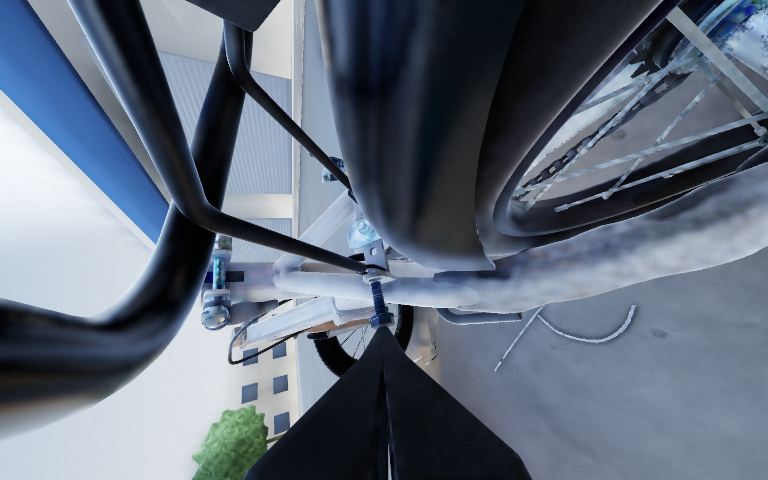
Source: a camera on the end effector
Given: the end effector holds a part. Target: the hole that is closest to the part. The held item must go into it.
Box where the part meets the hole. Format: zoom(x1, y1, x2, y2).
zoom(320, 250, 420, 350)
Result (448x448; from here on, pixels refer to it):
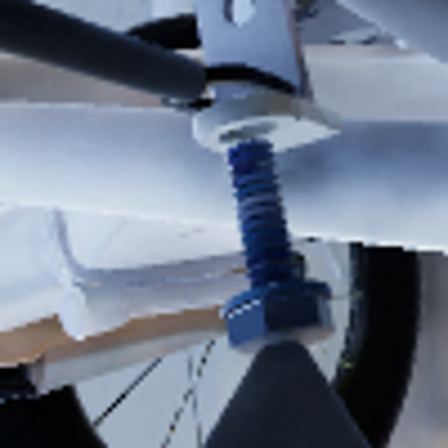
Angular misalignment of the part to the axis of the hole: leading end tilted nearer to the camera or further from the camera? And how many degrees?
further, 8°
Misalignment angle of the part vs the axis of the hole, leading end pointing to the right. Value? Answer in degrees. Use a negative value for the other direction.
1
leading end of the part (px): (249, 149)
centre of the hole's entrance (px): (247, 132)
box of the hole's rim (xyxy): [217, 122, 277, 142]
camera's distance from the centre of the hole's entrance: 12.0 cm
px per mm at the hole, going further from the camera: 2.2
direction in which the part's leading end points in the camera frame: [-0.19, -0.83, 0.53]
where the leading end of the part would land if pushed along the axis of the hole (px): (245, 131)
